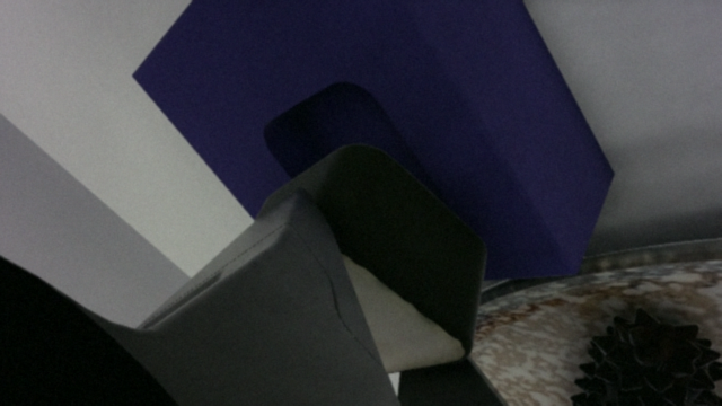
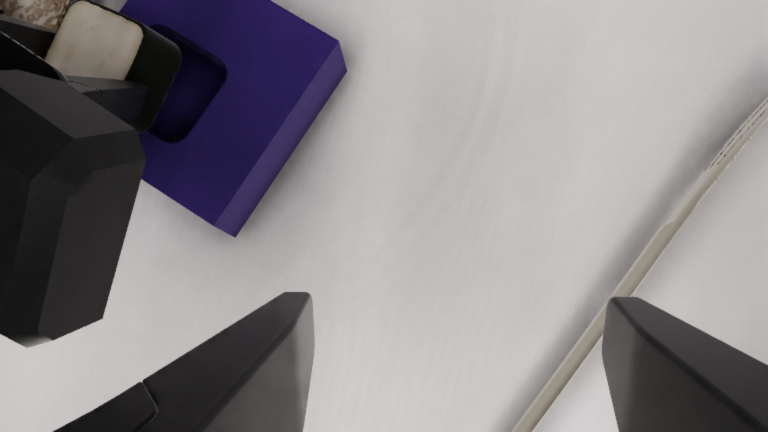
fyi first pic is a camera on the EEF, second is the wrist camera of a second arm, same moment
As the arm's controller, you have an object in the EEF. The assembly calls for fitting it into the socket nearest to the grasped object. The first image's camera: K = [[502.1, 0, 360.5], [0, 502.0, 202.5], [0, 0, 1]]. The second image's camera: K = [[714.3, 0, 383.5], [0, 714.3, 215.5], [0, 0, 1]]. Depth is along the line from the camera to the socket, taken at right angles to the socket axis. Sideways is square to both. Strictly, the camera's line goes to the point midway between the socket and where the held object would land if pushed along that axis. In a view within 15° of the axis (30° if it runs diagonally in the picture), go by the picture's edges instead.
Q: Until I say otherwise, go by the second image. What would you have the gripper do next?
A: Tilt the object's rear end 15° right, pivoting on its leading end. Roll it 5° clockwise, as seen from its rear end. Move the object 10.8 mm right and 0.9 mm toward the top of the picture. Then push it straight in.
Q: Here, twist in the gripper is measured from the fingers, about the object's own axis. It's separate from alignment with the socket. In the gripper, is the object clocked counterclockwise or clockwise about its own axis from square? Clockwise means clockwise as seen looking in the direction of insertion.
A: counterclockwise
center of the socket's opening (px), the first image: [352, 178]
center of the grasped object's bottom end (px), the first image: [372, 227]
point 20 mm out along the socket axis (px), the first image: [303, 234]
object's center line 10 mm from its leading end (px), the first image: [359, 263]
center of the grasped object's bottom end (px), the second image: [130, 77]
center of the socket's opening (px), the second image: [164, 82]
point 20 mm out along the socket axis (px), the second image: [146, 64]
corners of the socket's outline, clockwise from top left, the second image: [152, 17], [234, 67], [177, 150], [94, 97]
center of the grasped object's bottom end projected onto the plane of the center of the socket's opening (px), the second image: [139, 85]
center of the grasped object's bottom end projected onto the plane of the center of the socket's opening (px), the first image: [392, 201]
